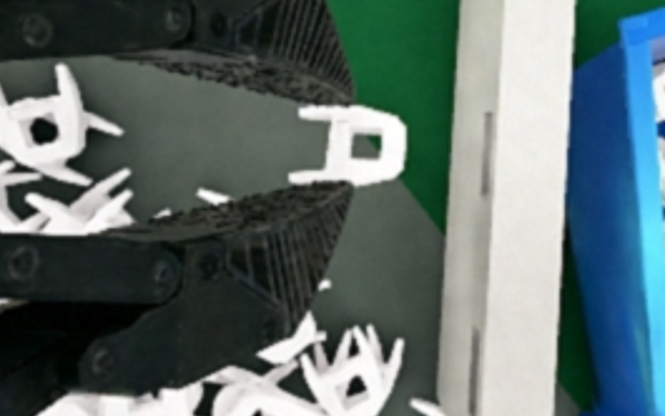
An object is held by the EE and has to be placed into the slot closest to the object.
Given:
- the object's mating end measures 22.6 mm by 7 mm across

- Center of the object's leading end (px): [404, 147]
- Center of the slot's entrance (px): [486, 155]
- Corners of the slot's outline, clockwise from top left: [485, 112], [493, 112], [487, 201], [480, 197]
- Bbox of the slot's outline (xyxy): [480, 112, 493, 201]
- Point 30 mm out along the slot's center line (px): [387, 152]
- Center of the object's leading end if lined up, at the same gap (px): [400, 152]
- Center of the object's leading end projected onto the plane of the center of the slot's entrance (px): [494, 151]
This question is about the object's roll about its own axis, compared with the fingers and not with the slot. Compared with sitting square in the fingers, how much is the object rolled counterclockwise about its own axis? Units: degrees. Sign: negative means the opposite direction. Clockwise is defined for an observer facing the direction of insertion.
16
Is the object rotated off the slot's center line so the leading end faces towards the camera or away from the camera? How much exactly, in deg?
Towards, 13 deg
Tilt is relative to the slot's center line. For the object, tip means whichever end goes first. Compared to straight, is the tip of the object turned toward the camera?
Yes
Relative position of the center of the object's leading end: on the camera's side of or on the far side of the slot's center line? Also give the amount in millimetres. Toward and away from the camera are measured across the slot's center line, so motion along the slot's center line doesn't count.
Hard to tell from this view: probably between 16 mm to the camera's side and 0 mm. A closer look or another angle would help.
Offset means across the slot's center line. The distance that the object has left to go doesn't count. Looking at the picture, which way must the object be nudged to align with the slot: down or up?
Down
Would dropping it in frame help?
Yes
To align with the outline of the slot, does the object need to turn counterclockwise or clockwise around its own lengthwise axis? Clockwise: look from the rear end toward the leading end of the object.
Clockwise
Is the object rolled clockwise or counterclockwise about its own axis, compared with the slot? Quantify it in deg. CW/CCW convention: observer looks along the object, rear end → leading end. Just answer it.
Counterclockwise, 17 deg
